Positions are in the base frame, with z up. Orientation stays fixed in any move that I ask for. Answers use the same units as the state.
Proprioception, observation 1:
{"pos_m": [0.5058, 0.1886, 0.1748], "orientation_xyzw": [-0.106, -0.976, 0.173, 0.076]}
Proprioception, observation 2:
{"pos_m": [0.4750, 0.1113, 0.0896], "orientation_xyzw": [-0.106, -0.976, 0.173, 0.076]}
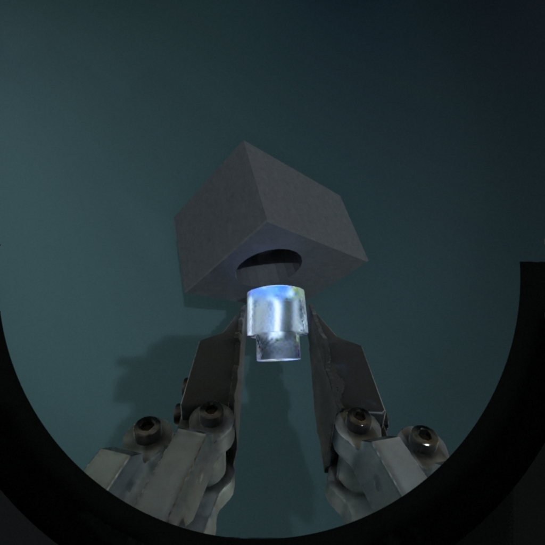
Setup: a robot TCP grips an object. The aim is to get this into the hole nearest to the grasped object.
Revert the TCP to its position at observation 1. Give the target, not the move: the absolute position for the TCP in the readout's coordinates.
[0.5058, 0.1886, 0.1748]
